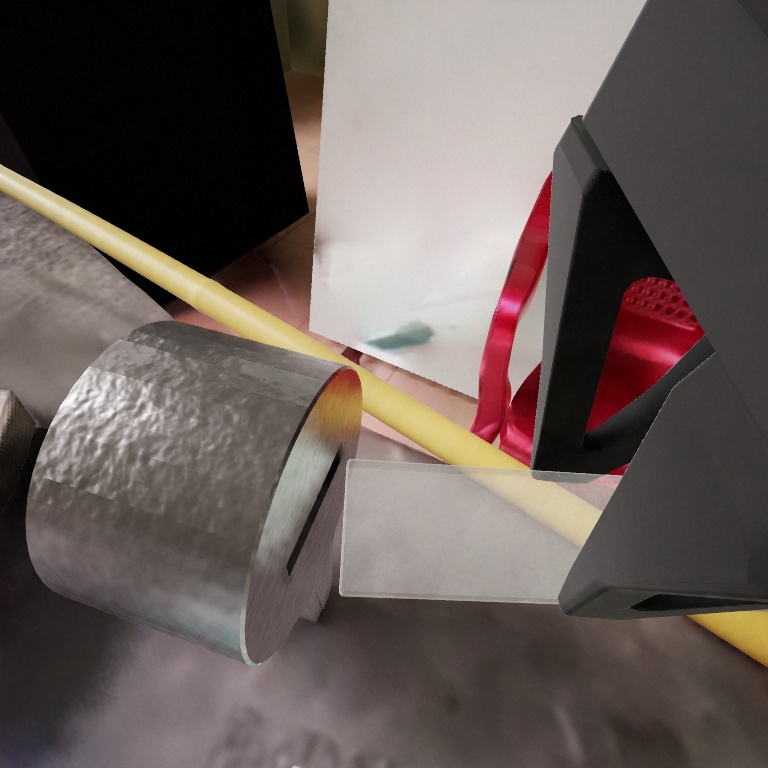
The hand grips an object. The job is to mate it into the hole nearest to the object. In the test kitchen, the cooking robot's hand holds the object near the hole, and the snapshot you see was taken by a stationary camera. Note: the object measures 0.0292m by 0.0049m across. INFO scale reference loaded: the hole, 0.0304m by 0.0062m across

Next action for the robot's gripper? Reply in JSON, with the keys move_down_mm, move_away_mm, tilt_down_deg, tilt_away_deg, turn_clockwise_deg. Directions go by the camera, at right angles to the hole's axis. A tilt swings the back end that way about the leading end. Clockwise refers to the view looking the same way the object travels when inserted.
{"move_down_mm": -1.5, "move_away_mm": 0.5, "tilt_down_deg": 14, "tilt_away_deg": -12, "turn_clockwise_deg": 11}
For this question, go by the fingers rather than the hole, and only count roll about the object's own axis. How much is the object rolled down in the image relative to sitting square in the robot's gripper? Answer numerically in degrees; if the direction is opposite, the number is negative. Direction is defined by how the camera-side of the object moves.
10
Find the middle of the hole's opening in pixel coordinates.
[316, 508]
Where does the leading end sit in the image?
[343, 524]
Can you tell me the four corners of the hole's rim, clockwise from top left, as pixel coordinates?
[339, 447], [340, 461], [289, 577], [286, 565]
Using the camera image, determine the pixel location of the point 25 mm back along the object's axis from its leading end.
[454, 529]
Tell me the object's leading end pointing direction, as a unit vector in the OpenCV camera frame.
[-0.99, -0.08, -0.09]
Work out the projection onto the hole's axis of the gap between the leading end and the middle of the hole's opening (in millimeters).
7.1
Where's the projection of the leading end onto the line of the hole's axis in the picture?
[345, 517]
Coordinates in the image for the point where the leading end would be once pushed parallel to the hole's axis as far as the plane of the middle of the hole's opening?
[313, 514]
